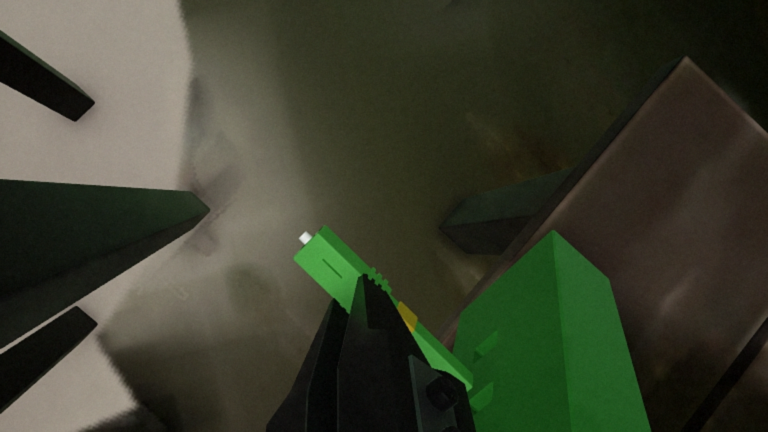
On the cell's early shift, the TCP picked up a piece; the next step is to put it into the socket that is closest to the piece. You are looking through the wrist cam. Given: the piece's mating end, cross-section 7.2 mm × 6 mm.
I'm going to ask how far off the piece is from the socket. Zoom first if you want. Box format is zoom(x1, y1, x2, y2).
zoom(410, 322, 520, 432)
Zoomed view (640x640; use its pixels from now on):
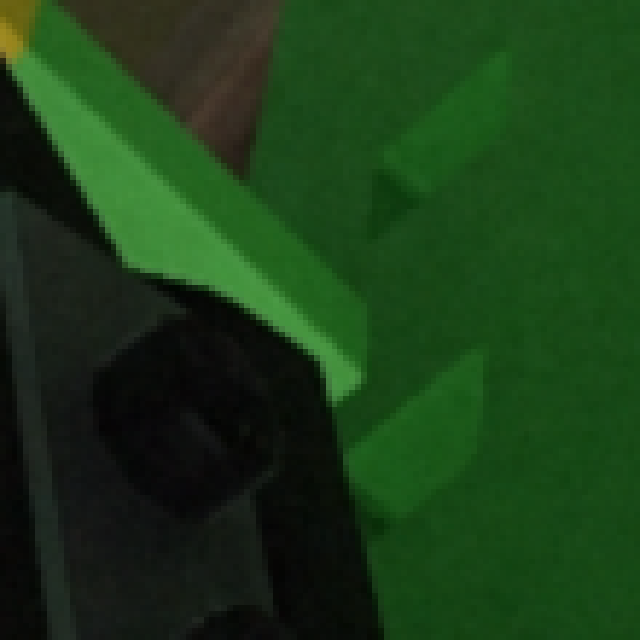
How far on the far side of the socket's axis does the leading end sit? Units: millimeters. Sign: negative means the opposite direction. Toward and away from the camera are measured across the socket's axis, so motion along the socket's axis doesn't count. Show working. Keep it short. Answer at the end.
Leading end at (308, 396), socket at (401, 461)
Gap along the axis ≈ 3.9 mm
Pushed straight in, it lands at (379, 457)
Its miss has a component of 19.7 px further from the camera
Scale that way ≈ 9.35 px/mm
Offset = 19.7 / 9.35 = 2.1 mm
=> 2.1
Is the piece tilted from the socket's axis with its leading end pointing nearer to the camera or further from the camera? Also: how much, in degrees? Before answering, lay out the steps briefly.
Leading end at (308, 396)
10 mm back along its center line: (132, 225)
If it were straight, that would be at (122, 236)
The difference has a component of 0.5 px nearer to the camera
At about 6.96 px/mm, that's 0.5 / 6.96 = 0.1 mm
Its tail end leans asin(0.1 / 10) = 1° that way, so its leading end points further from the camera
=> 1° further
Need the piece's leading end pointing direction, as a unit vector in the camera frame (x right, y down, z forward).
[0.71, 0.70, 0.07]
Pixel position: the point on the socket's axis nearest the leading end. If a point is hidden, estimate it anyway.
(329, 399)
